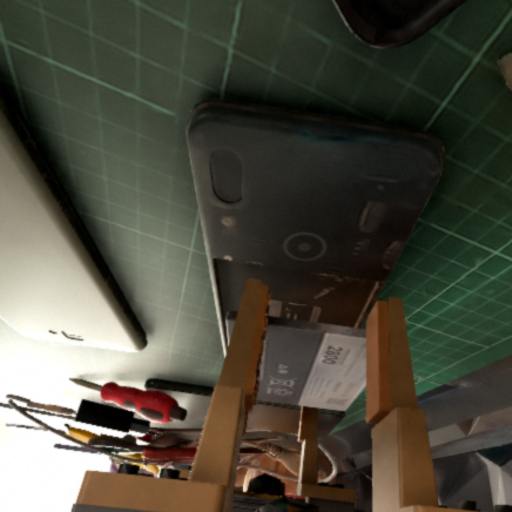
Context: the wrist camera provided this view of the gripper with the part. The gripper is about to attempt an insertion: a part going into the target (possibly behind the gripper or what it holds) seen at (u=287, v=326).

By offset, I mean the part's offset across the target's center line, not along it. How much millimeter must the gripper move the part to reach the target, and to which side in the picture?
7.7 mm to the left
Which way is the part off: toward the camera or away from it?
Toward the camera, 4.4 mm.
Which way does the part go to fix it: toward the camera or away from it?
Away from the camera, 4.4 mm.
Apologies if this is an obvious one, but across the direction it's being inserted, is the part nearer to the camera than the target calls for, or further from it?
nearer
